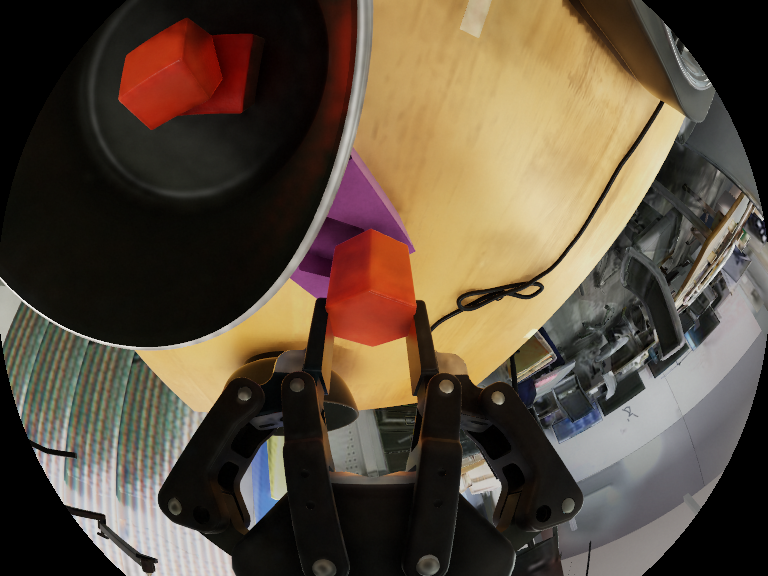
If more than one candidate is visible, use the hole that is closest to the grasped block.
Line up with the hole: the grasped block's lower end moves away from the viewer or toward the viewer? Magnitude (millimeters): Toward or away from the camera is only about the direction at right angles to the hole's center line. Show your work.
Leading end at [371, 260], hole at [330, 250]
Gap along the axis ≈ 7.7 mm
Pushed straight in, it lands at [369, 251]
Its miss has a component of 7.9 px away from the viewer
Scale that way ≈ 1.42 px/mm
Offset = 7.9 / 1.42 = 5.6 mm
Final answer: Toward, 5.6 mm
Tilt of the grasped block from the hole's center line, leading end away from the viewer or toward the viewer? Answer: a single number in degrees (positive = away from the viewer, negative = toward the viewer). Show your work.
If it were straight, the grasped block would be seen about 43° from end-on
It's seen about 42° from end-on
Its back end leans 43 - 42 = 1° toward the viewer, so its leading end points away from the viewer
Final answer: 1
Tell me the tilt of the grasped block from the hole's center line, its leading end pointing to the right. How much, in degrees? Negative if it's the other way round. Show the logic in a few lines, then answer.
Leading end at [371, 260]
30 mm back along its center line: [371, 305]
If it were straight, that would be at [383, 304]
The difference has a component of 11.8 px to the left
At about 2.22 px/mm, that's 11.8 / 2.22 = 5.3 mm
Its back end leans asin(5.3 / 30) = 10° that way, so its leading end points to the right
Final answer: 10
